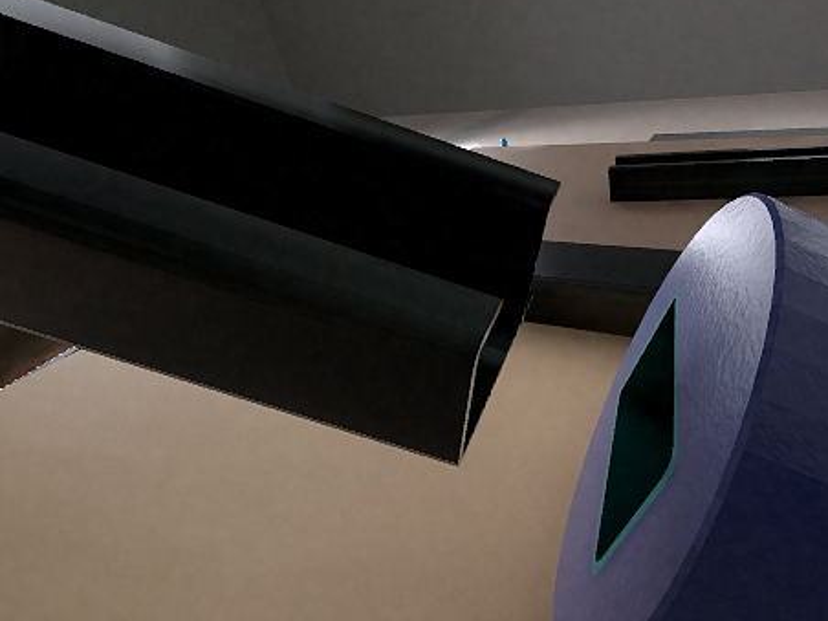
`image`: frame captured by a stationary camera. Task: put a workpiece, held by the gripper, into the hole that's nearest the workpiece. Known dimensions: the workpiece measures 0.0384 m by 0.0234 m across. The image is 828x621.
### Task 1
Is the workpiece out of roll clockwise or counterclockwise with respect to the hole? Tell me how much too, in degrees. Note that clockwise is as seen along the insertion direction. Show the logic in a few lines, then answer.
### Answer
Across its leading end, its midline runs from (501, 370) to (528, 248)
Matched to the hole, that would run from (498, 377) to (532, 241)
So it's rolled about 9° clockwise
Answer: Clockwise, 9 degrees
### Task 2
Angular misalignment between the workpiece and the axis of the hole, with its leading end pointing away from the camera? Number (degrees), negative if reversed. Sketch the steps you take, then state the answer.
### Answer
If it were straight, the workpiece would be seen about 94° from end-on
It's seen about 96° from end-on
Its rear end leans 96 - 94 = 2° farther from the camera, so its leading end points closer to the camera
Answer: -2
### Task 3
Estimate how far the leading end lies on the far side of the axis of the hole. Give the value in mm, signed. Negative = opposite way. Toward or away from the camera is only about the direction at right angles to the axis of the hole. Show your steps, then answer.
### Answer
Leading end at (513, 316), hole at (638, 417)
Gap along the axis ≈ 23.7 mm
Pushed straight in, it lands at (667, 379)
Its miss has a component of 12.7 px closer to the camera
Scale that way ≈ 1.64 px/mm
Offset = 12.7 / 1.64 = 7.7 mm
Answer: -7.7
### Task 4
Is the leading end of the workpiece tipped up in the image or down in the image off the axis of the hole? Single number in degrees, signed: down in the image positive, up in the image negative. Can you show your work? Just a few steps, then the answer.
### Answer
Leading end at (513, 316)
50 mm back along its center line: (156, 197)
If it were straight, that would be at (153, 168)
The difference has a component of 24.8 px down in the image
At about 7.59 px/mm, that's 24.8 / 7.59 = 3.3 mm
Its rear end leans asin(3.3 / 50) = 4° that way, so its leading end points up in the image
Answer: -4
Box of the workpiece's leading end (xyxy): [456, 180, 562, 474]
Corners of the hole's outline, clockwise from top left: (675, 296), (673, 463), (593, 569), (619, 392)
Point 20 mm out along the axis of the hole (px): (521, 371)
